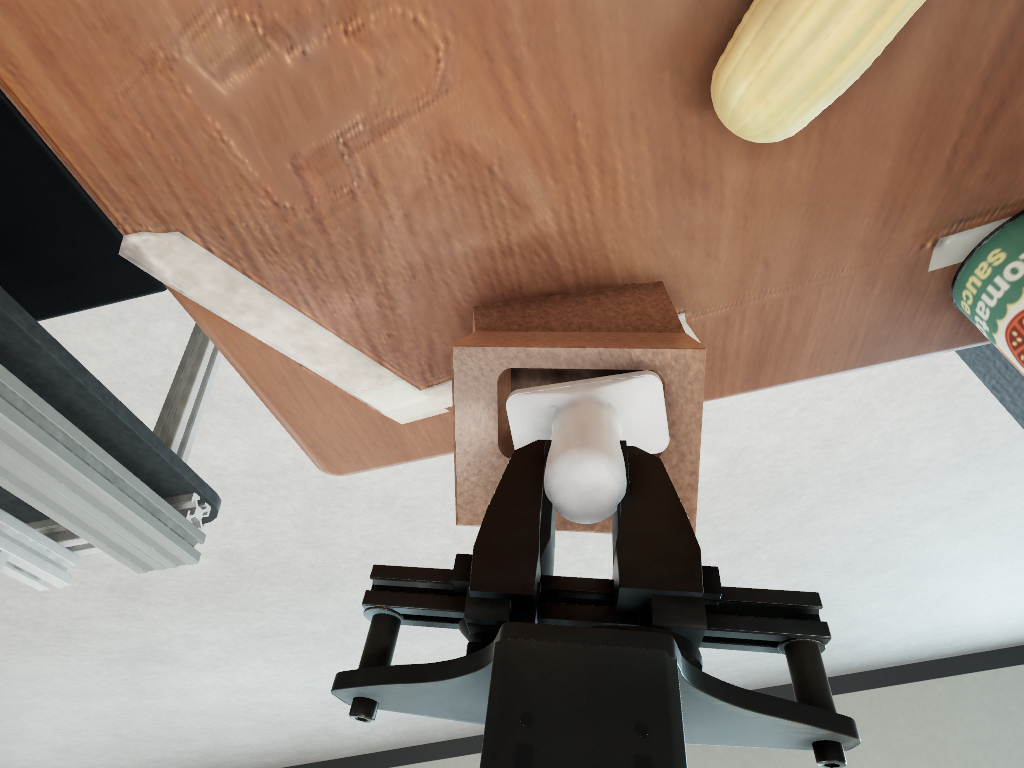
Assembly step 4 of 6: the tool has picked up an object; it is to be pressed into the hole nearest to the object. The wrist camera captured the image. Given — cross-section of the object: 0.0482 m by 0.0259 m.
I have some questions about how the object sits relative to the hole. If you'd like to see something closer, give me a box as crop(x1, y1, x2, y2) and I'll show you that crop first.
crop(430, 250, 730, 550)
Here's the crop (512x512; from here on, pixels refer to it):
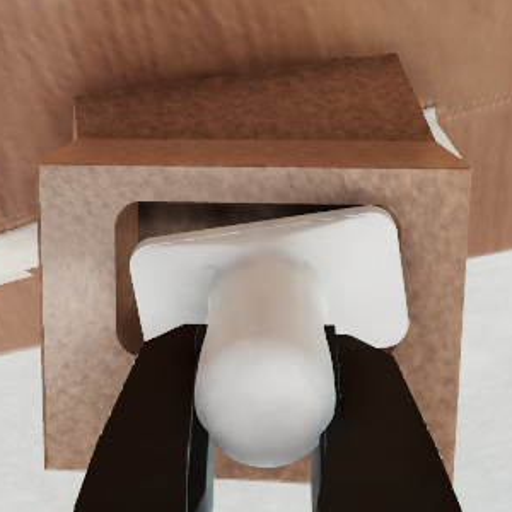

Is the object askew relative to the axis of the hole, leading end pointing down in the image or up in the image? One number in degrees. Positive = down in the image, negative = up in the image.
-5.1

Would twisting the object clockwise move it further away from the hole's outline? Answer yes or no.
No

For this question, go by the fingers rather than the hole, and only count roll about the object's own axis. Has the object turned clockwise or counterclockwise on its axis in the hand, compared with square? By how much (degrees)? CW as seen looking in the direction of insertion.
10.3 degrees counterclockwise
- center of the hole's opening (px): (254, 283)
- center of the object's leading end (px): (267, 286)
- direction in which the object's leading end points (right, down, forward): [0.13, -0.28, 0.95]
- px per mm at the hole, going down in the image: 5.2
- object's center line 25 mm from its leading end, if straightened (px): (266, 325)
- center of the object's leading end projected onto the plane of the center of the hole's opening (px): (267, 284)
